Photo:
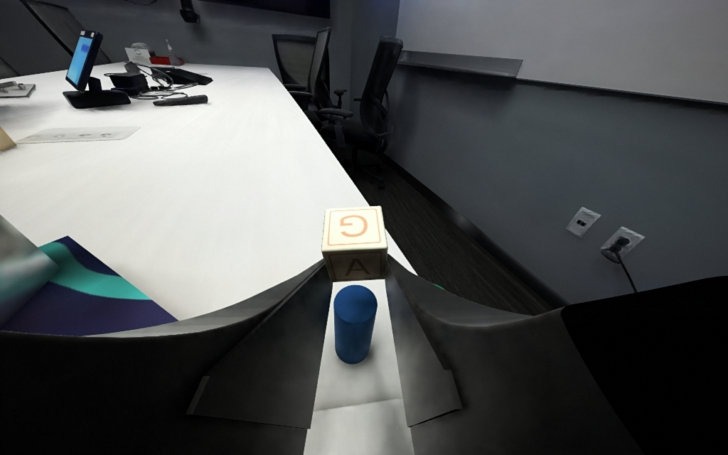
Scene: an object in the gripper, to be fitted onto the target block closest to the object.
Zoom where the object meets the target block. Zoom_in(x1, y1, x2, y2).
zoom_in(260, 190, 450, 380)
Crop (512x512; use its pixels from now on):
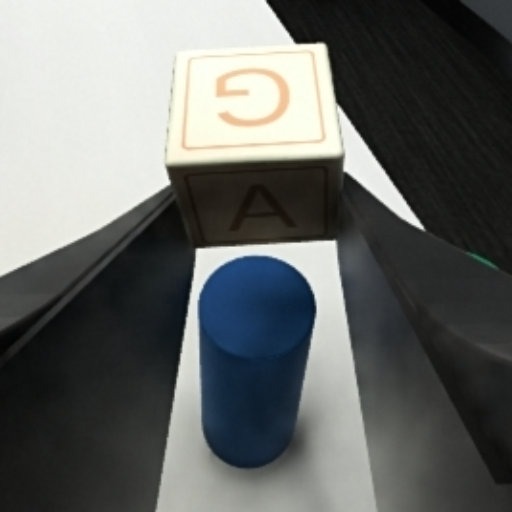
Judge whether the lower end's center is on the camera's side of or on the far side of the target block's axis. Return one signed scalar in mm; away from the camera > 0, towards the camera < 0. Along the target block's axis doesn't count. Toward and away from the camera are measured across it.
6.0
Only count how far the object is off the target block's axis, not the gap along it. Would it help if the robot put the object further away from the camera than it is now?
No
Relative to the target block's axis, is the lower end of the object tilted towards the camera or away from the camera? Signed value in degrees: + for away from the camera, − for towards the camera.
10
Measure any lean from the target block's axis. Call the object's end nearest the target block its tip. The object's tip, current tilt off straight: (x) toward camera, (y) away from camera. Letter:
y
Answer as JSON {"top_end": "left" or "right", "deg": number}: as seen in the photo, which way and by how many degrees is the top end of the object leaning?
{"top_end": "left", "deg": 5}
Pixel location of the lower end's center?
(263, 188)
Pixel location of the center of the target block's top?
(257, 302)
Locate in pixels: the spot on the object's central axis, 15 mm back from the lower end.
(260, 145)
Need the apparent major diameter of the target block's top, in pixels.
119
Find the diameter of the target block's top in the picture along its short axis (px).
104
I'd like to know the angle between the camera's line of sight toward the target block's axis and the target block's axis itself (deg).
33
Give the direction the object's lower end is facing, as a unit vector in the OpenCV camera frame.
[0.02, 0.67, 0.74]
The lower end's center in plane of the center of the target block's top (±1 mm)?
no
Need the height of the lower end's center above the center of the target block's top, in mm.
32.9
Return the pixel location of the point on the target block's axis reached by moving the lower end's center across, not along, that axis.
(264, 210)
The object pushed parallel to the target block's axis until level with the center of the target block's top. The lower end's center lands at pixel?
(256, 280)
